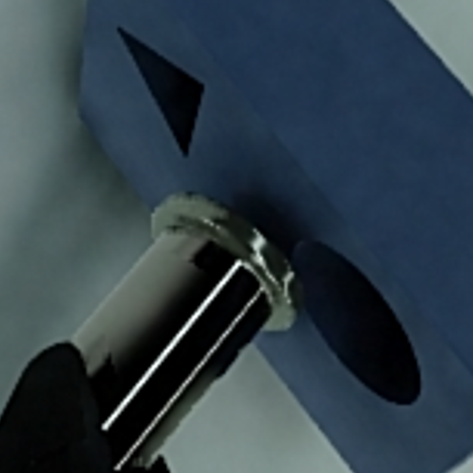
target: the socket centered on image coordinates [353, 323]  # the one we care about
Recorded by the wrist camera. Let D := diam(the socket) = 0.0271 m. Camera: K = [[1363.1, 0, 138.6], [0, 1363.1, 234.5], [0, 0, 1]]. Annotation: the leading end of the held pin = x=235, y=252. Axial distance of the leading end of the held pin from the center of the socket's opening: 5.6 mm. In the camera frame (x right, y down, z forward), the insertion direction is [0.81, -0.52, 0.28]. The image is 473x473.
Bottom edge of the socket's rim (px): x=410, y=404
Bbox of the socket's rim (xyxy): [291, 240, 420, 404]
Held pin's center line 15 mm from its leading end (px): x=172, y=327
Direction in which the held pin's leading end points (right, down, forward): [0.62, -0.70, 0.36]
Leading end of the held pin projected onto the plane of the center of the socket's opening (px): x=265, y=232

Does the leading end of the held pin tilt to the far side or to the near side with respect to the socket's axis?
Far side

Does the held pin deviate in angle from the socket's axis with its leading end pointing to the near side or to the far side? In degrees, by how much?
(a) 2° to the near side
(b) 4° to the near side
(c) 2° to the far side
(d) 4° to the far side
d

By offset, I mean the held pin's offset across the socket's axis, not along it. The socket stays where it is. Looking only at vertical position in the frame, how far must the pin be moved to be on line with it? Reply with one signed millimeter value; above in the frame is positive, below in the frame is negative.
-18 mm

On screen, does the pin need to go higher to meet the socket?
No

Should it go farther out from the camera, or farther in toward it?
Farther in toward the camera, 8 mm.

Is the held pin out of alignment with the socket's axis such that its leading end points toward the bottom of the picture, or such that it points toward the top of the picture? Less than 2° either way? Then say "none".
Up

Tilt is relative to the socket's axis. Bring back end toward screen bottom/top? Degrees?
Toward screen top, 16°
